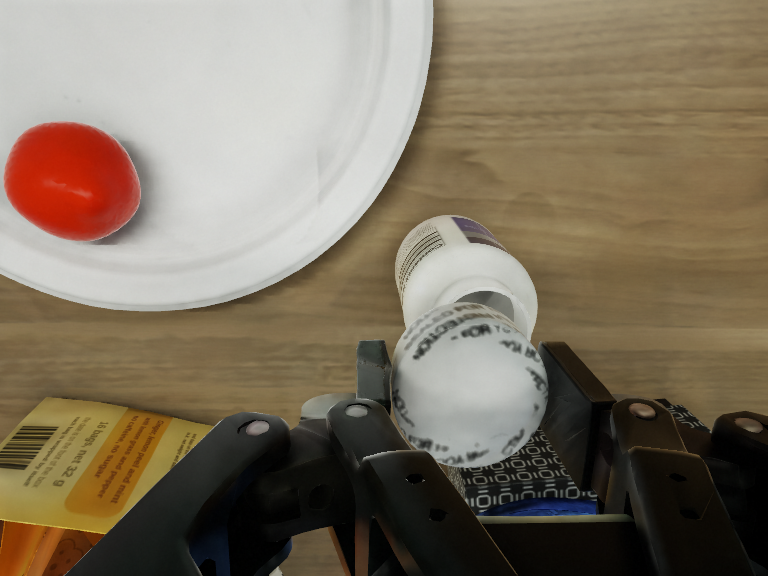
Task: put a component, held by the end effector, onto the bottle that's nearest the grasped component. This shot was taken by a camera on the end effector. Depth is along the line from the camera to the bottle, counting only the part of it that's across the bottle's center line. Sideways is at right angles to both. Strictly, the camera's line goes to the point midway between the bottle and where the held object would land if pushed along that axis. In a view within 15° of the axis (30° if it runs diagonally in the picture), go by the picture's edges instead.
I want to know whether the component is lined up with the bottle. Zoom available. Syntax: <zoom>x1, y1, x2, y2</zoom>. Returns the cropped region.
<zoom>300, 170, 560, 430</zoom>
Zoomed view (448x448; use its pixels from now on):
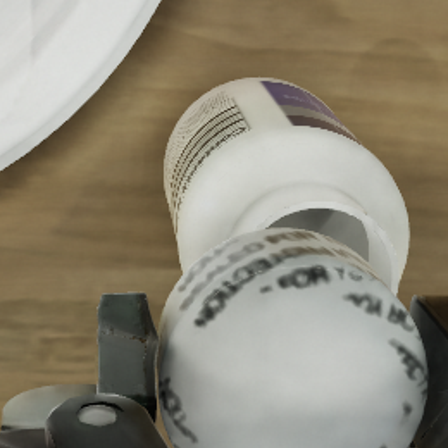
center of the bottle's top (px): (315, 282)
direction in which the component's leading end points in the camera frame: [-0.06, -0.27, 0.96]
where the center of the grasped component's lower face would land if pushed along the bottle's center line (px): (251, 276)
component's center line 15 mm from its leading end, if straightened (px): (294, 387)
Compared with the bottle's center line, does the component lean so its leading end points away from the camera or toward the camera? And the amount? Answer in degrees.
away, 0.9°
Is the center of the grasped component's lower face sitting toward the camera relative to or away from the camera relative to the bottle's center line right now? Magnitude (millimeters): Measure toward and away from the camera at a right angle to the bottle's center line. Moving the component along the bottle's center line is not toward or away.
toward, 6.2 mm
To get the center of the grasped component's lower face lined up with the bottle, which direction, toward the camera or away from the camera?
away
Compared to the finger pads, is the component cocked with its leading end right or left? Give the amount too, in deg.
left, 0.1°
